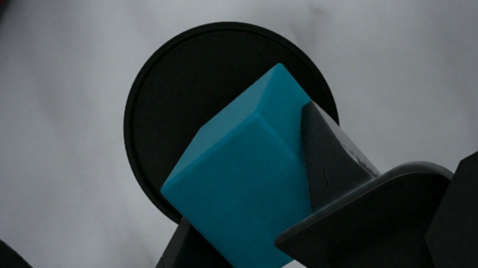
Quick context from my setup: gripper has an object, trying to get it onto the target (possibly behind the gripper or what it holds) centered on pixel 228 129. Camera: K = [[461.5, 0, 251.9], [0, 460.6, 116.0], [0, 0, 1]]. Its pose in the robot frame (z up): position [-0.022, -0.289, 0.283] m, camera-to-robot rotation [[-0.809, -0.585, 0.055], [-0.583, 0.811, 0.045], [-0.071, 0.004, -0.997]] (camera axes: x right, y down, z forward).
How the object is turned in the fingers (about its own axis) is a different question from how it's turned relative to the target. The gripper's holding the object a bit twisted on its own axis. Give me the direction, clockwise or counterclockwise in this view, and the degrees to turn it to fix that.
Counterclockwise, 2°
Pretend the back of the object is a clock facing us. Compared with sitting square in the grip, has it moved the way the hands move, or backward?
It has moved the way the hands move, 2°.
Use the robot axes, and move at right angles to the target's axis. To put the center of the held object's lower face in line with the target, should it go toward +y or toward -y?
+y
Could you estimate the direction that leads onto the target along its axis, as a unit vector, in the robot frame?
[0.00, 0.00, -1.00]
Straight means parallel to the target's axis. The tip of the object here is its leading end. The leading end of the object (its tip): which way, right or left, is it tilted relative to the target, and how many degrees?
Right, 7°
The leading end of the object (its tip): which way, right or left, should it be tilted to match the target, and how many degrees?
Left, 7°
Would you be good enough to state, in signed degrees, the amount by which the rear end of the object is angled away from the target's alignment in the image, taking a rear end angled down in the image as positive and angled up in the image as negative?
+25°
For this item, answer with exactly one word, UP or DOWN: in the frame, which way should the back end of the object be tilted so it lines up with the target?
UP
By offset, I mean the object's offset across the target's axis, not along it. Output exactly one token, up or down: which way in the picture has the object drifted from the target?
down
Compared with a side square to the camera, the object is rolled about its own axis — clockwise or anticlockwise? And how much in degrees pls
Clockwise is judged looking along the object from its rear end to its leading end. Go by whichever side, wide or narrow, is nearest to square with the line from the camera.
36° clockwise
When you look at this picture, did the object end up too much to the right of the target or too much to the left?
right
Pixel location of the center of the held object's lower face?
x=275, y=139
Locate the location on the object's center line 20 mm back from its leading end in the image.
x=266, y=169
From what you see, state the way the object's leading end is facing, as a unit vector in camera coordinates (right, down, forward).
[0.18, -0.42, 0.89]
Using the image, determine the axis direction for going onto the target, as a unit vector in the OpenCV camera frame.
[0.07, 0.00, 1.00]
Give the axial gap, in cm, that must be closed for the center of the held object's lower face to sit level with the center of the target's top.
Can't tell exactly from nearly end-on: about 1.00 to 2.90 cm. A side view would settle it.
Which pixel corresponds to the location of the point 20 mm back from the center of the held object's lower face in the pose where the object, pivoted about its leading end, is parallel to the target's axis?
x=274, y=143
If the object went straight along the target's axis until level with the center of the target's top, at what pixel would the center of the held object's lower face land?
x=276, y=137
